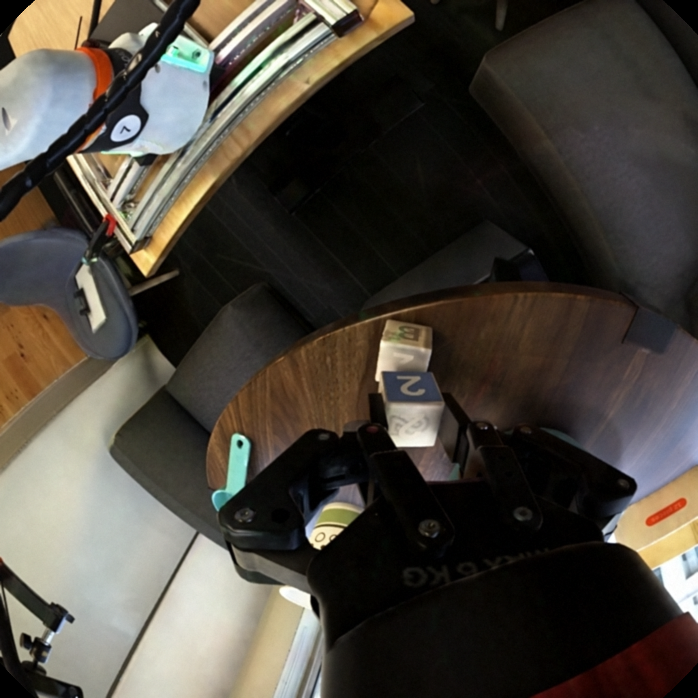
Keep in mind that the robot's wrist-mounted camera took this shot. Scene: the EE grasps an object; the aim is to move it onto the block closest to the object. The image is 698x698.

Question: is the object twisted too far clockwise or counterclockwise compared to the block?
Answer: counterclockwise
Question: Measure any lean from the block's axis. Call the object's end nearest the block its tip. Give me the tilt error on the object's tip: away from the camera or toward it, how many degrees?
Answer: Away from the camera, 4°
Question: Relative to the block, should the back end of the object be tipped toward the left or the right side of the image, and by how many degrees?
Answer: Toward the left side, 13 degrees
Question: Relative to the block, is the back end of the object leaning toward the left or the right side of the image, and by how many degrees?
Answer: Toward the right side, 13 degrees
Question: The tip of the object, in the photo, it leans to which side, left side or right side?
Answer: left
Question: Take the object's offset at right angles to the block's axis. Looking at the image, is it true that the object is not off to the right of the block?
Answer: No
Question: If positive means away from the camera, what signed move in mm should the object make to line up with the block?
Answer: -9.2 mm
